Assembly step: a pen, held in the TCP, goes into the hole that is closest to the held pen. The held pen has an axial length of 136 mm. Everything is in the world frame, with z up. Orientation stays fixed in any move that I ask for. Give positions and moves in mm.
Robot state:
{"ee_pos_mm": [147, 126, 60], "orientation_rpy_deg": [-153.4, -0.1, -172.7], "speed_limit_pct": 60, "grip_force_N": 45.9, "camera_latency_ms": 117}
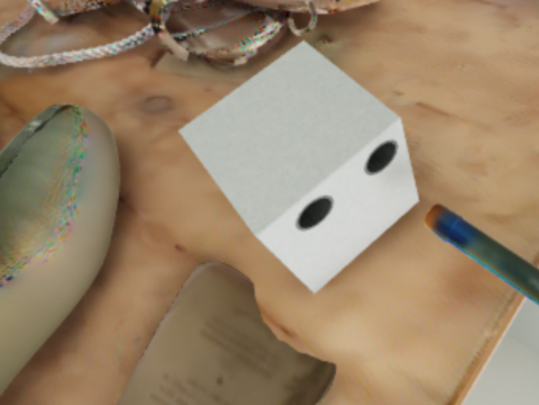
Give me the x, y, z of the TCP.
[147, 126, 60]
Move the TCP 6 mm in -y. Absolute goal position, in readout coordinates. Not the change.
[147, 120, 60]
